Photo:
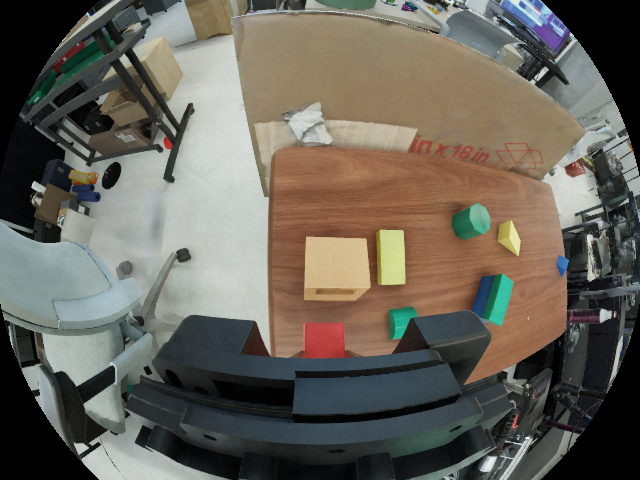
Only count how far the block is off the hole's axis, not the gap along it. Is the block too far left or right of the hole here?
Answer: left
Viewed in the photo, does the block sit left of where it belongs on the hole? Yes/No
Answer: Yes
